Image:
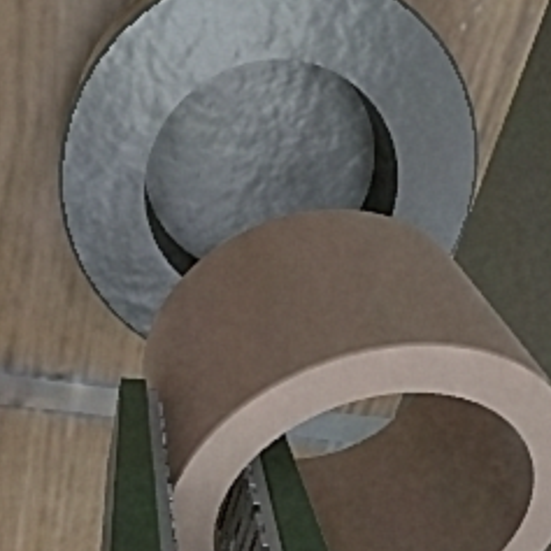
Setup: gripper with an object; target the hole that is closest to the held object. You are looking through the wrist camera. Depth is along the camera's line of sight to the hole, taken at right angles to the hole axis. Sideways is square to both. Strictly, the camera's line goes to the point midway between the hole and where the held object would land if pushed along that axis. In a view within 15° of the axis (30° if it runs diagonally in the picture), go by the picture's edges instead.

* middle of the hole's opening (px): [272, 193]
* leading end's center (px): [311, 363]
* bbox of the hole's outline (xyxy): [144, 59, 397, 308]
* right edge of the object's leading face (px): [471, 297]
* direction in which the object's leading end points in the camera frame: [-0.15, -0.57, 0.81]
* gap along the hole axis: 86.0 mm
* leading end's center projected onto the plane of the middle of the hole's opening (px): [262, 230]
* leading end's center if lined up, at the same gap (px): [327, 316]
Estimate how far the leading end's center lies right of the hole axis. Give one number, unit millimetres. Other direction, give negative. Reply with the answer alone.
-7.5
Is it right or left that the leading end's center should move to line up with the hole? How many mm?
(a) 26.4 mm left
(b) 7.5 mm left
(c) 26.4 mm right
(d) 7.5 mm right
d
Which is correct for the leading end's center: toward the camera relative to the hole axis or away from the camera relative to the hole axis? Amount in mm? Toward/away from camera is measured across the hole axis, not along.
away, 10.2 mm
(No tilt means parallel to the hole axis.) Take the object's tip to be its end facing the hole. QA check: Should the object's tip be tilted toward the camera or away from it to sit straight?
The tip should be tilted 6° away from the camera.
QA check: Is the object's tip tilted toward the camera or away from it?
The tip is tilted 6° toward the camera.
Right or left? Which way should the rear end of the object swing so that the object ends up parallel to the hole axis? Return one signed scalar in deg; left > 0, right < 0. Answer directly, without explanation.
1
